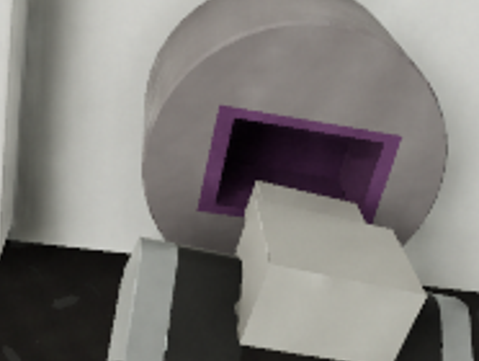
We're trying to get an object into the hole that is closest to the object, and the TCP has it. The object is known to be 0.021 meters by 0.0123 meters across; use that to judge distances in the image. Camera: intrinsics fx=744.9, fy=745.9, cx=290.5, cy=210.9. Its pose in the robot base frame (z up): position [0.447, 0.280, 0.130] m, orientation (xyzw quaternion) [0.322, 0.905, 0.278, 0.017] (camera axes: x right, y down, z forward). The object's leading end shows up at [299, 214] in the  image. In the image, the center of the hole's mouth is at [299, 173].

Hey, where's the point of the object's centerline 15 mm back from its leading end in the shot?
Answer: [317, 270]

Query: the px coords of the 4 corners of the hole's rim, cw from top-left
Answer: [234, 117], [384, 142], [357, 224], [214, 204]

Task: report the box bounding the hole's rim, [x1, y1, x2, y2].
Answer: [214, 117, 384, 224]

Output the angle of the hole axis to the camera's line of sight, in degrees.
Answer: 30

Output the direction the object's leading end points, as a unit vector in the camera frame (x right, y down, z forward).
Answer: [-0.16, -0.50, 0.85]

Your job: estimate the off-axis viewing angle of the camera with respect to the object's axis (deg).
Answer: 32

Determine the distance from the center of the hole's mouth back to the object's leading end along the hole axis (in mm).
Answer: 3.0

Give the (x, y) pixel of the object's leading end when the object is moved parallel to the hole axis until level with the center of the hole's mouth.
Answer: [296, 204]

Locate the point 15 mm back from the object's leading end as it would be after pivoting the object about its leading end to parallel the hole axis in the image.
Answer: [316, 271]

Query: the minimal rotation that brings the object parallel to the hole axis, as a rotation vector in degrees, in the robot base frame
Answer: [0, 1, 0]

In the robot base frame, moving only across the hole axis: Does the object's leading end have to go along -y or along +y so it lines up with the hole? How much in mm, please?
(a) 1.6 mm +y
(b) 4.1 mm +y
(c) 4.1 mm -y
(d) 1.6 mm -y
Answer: c

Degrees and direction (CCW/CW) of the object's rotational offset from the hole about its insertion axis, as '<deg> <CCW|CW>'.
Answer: 5 CW

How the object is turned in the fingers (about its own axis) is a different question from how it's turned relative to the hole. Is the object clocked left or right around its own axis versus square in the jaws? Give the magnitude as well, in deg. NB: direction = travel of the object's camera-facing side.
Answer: 1 degree right

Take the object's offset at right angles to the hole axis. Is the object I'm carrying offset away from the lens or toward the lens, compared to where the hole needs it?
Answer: It's offset away from the lens.

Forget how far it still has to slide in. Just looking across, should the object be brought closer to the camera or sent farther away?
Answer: closer

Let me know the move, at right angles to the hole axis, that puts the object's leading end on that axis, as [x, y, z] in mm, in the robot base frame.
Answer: [-3.7, -4.1, 0.0]

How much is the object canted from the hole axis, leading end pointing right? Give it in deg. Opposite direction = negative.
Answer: -1

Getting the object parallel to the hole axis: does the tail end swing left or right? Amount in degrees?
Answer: 1 degree left

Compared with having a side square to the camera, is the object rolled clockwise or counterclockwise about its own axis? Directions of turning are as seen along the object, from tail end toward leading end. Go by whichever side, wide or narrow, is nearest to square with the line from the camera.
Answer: clockwise

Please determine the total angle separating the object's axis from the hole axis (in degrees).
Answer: 1
